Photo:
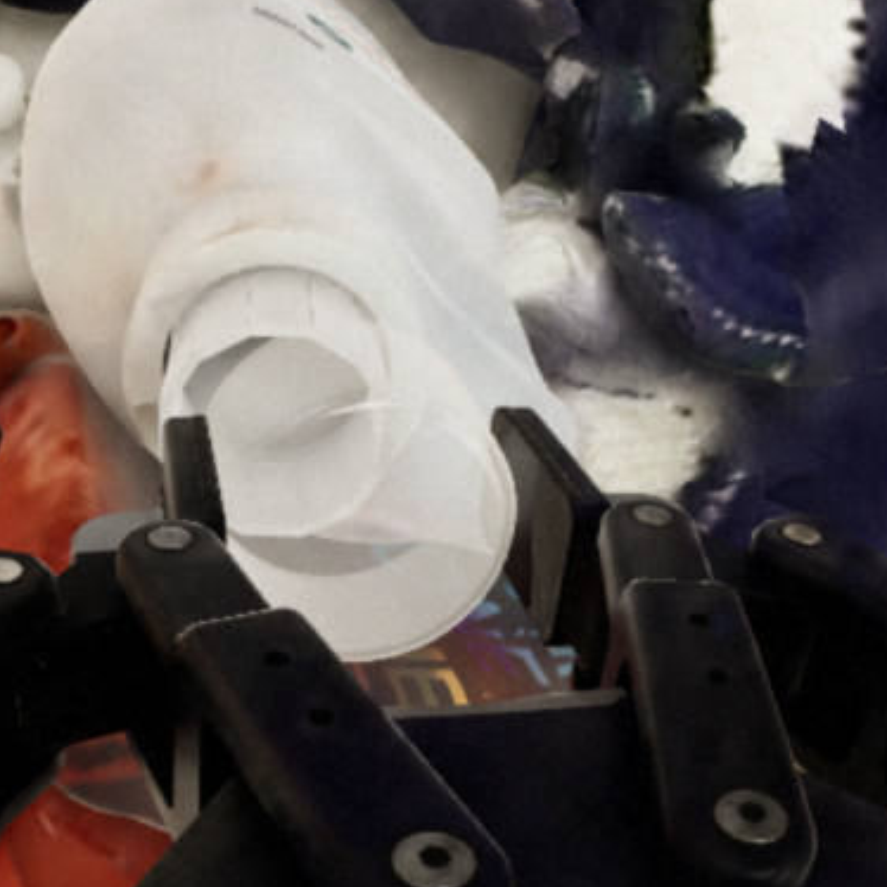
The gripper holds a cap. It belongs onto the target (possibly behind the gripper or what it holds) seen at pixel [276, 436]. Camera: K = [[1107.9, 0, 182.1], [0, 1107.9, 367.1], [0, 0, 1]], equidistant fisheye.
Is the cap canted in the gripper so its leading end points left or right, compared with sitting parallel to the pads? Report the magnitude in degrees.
0°

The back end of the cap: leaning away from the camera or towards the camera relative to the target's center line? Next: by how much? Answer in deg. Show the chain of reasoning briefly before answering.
Leading end at (339, 457)
20 mm back along its center line: (362, 518)
If it were straight, that would be at (345, 521)
The difference has a component of 1.9 px towards the camera
At about 6.03 px/mm, that's 1.9 / 6.03 = 0.3 mm
Its back end leans asin(0.3 / 20) = 1° that way, so its leading end points away from the camera
Answer: Towards, 1°

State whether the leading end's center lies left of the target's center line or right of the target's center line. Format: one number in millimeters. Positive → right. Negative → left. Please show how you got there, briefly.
Leading end at (339, 457), target at (276, 436)
Gap along the axis ≈ 8.2 mm
Pushed straight on, it lands at (336, 434)
Its miss has a component of 60.1 px right
Scale that way ≈ 6.04 px/mm
Offset = 60.1 / 6.04 = 10.0 mm
Answer: 10.0

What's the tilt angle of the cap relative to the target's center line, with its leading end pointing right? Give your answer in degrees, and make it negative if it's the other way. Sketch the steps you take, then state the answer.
Leading end at (339, 457)
20 mm back along its center line: (362, 518)
If it were straight, that would be at (345, 521)
The difference has a component of 17.0 px right
At about 7.0 px/mm, that's 17.0 / 7.0 = 2.4 mm
Its back end leans asin(2.4 / 20) = 7° that way, so its leading end points left
Answer: -7

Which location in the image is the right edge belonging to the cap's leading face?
(478, 441)

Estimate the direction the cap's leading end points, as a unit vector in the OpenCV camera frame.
[-0.04, -0.36, 0.93]

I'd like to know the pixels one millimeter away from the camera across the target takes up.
5.4

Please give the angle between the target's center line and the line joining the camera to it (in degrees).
26°
